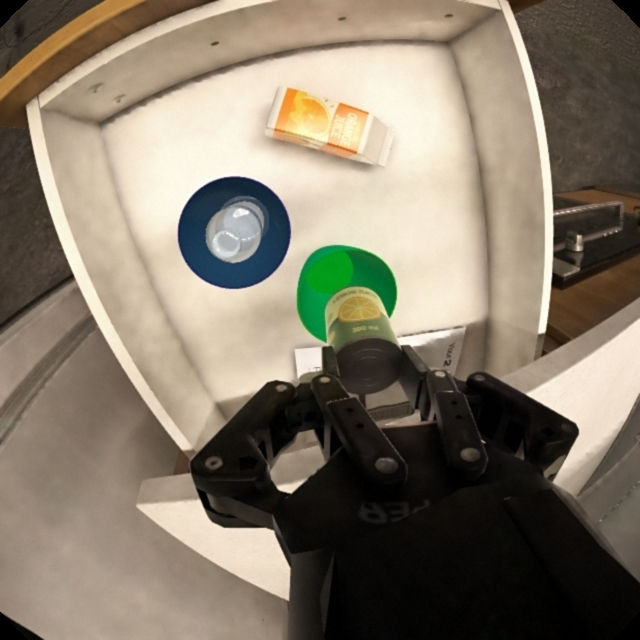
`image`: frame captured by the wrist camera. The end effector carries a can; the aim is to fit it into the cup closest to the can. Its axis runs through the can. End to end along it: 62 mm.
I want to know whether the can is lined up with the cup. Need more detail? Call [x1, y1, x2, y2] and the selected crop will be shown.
[220, 240, 420, 440]
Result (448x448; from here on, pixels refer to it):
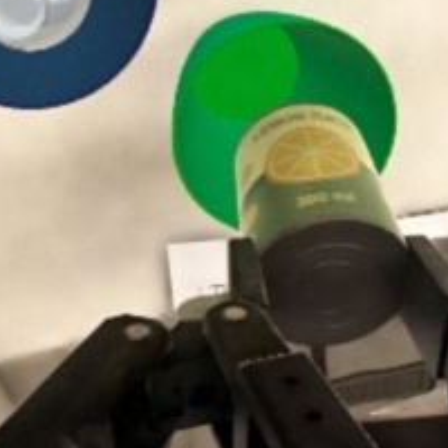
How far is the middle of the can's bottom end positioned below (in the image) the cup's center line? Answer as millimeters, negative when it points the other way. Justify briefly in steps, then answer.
Leading end at [300, 159], cup at [289, 134]
Gap along the axis ≈ 8.9 mm
Pushed straight in, it lands at [293, 149]
Its miss has a component of 14.5 px down in the image
Scale that way ≈ 2.78 px/mm
Offset = 14.5 / 2.78 = 5.2 mm
Answer: +5.2
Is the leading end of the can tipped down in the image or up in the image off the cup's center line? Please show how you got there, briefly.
Leading end at [300, 159]
50 mm back along its center line: [324, 258]
If it were straight, that would be at [349, 236]
The difference has a component of 21.1 px down in the image
At about 3.29 px/mm, that's 21.1 / 3.29 = 6.4 mm
Its back end leans asin(6.4 / 50) = 7° that way, so its leading end points up in the image
Answer: up
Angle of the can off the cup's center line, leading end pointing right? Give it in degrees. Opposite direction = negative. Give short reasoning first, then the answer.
Leading end at [300, 159]
50 mm back along its center line: [324, 258]
If it were straight, that would be at [349, 236]
The difference has a component of 22.2 px left
At about 3.65 px/mm, that's 22.2 / 3.65 = 6.1 mm
Its back end leans asin(6.1 / 50) = 7° that way, so its leading end points right
Answer: +7
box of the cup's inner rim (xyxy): [176, 24, 393, 232]
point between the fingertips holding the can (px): [324, 268]
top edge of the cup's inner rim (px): [293, 23]
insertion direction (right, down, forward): [-0.15, -0.42, 0.89]
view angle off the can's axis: 32°
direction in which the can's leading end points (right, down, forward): [-0.03, -0.54, 0.84]
